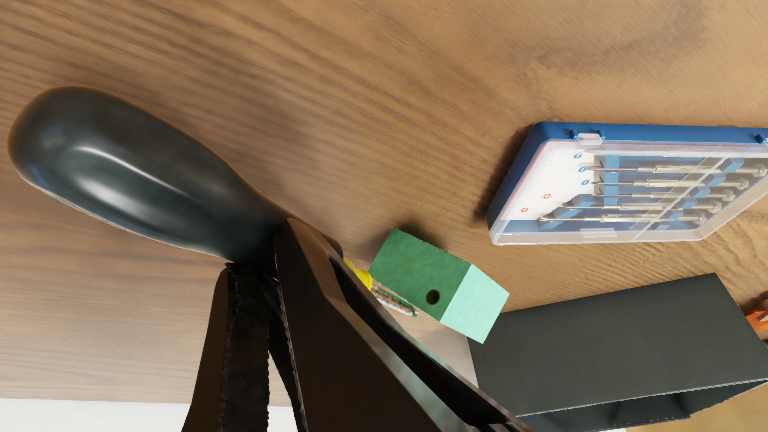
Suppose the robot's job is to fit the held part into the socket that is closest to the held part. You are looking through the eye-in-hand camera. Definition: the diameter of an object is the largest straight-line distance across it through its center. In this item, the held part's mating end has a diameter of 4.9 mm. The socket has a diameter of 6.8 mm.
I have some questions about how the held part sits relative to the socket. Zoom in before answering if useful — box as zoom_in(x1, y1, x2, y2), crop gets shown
zoom_in(360, 280, 460, 380)
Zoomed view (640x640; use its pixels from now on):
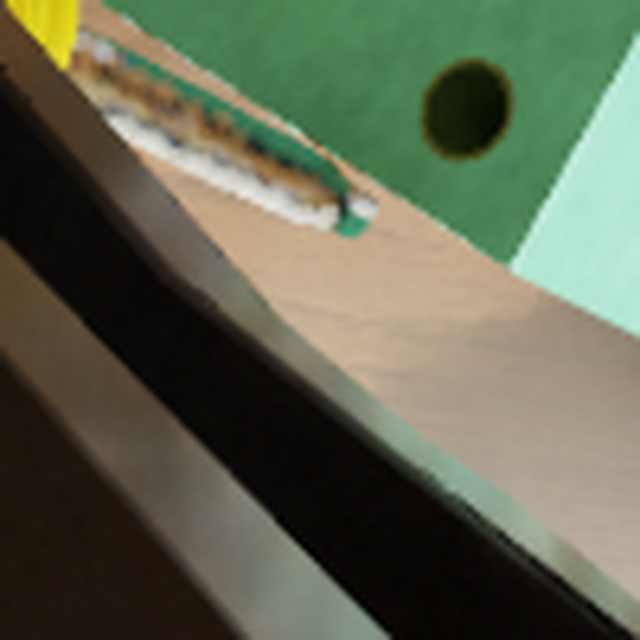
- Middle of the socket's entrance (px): (466, 110)
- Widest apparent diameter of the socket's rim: 93 px
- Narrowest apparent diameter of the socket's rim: 78 px
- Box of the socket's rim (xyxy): [426, 65, 507, 155]
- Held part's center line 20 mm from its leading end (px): (234, 150)
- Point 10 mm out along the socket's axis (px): (395, 69)
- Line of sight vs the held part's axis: 28.0 deg
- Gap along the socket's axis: 9 mm
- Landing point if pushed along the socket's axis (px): (432, 249)
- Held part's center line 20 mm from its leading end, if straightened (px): (204, 137)
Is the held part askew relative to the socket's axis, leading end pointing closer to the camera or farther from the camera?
Farther
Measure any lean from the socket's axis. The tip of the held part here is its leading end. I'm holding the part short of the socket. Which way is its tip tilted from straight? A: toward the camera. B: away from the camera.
B
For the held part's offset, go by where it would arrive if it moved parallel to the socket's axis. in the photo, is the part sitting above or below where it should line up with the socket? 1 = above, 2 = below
2
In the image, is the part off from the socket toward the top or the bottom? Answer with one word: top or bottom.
bottom
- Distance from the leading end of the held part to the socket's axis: 10 mm
